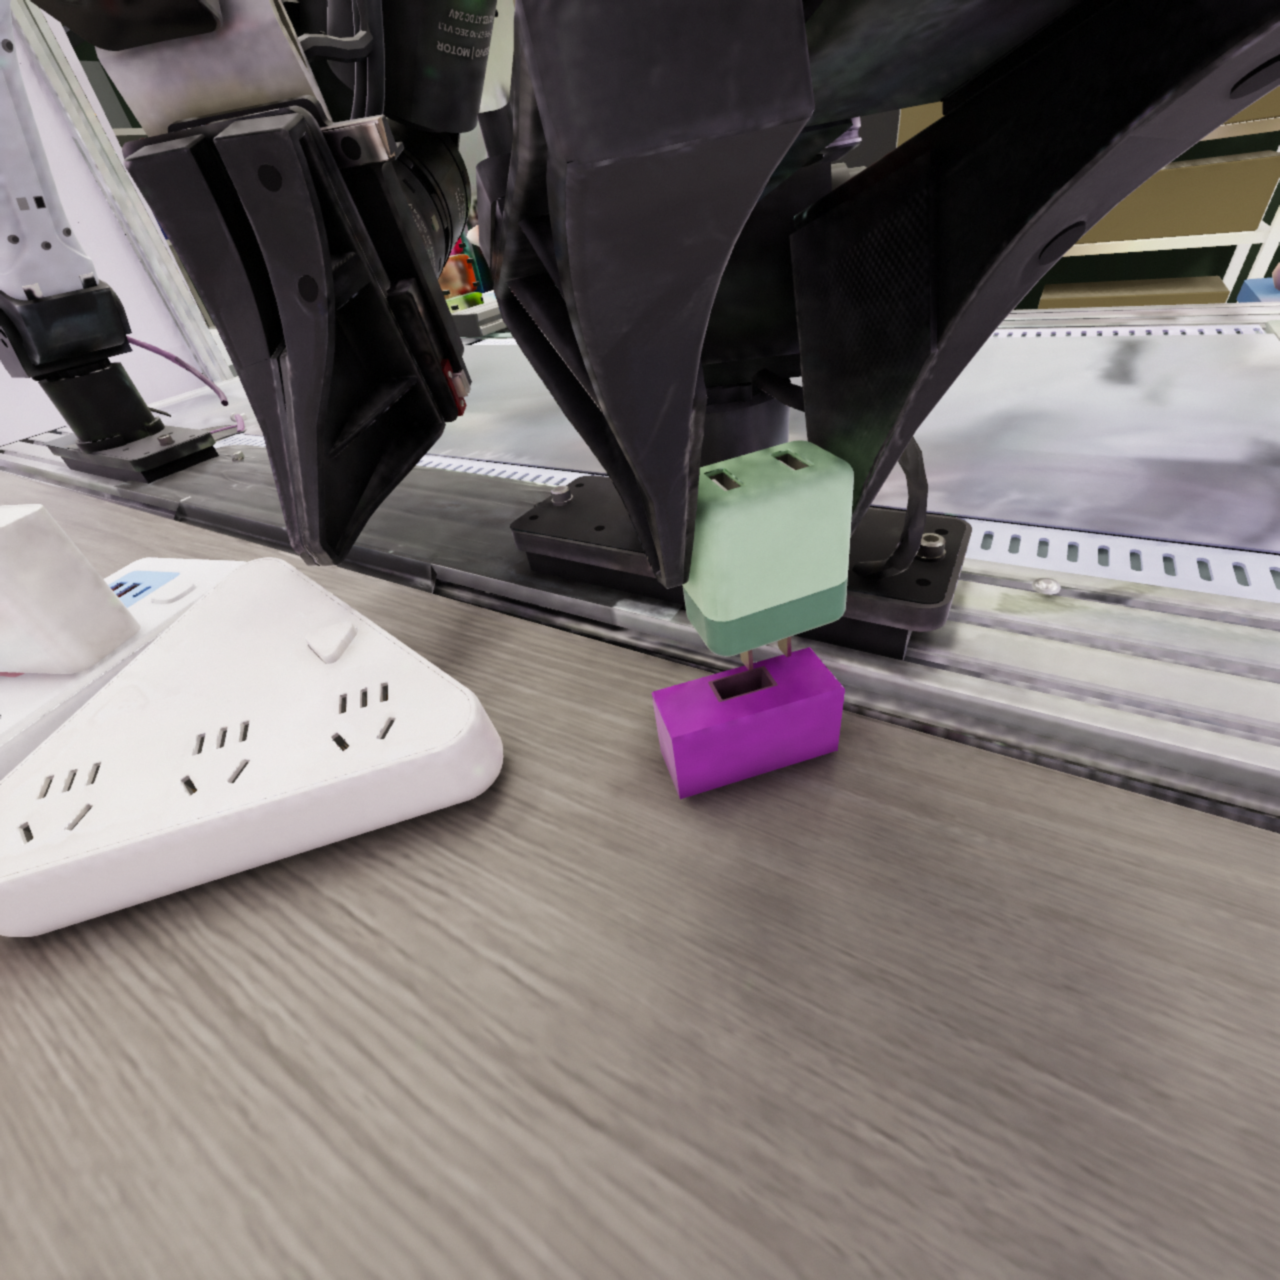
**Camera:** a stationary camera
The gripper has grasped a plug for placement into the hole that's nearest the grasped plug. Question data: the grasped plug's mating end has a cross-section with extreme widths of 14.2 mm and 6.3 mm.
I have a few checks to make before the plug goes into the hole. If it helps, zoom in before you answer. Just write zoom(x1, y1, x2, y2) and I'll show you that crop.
zoom(670, 510, 940, 780)
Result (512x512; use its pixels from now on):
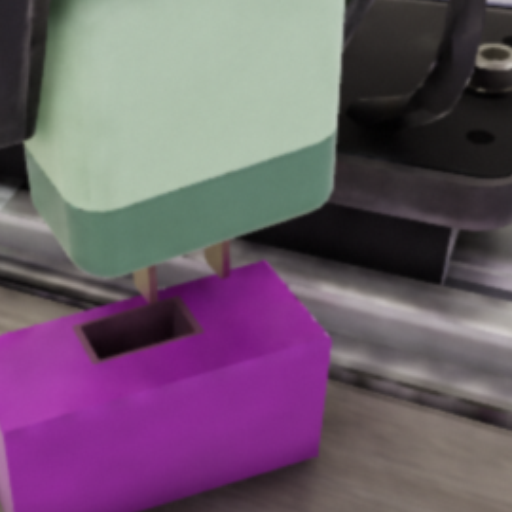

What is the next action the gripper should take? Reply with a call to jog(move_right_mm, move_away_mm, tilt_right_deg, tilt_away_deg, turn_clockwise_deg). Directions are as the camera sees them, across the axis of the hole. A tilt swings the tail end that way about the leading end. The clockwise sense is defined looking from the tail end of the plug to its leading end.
jog(-7.1, -9.0, 2, 0, 2)

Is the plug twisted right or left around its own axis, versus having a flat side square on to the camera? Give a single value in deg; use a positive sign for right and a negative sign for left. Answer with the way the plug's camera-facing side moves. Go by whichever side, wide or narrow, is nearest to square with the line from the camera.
25
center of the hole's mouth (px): (137, 329)
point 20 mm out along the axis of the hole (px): (134, 229)
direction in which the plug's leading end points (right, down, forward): [0.16, 0.78, 0.61]
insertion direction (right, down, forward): [0.13, 0.78, 0.61]
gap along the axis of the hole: 2 mm
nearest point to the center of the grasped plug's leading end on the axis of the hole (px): (137, 319)
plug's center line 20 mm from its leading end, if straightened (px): (182, 181)
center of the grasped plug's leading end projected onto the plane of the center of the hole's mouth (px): (181, 291)
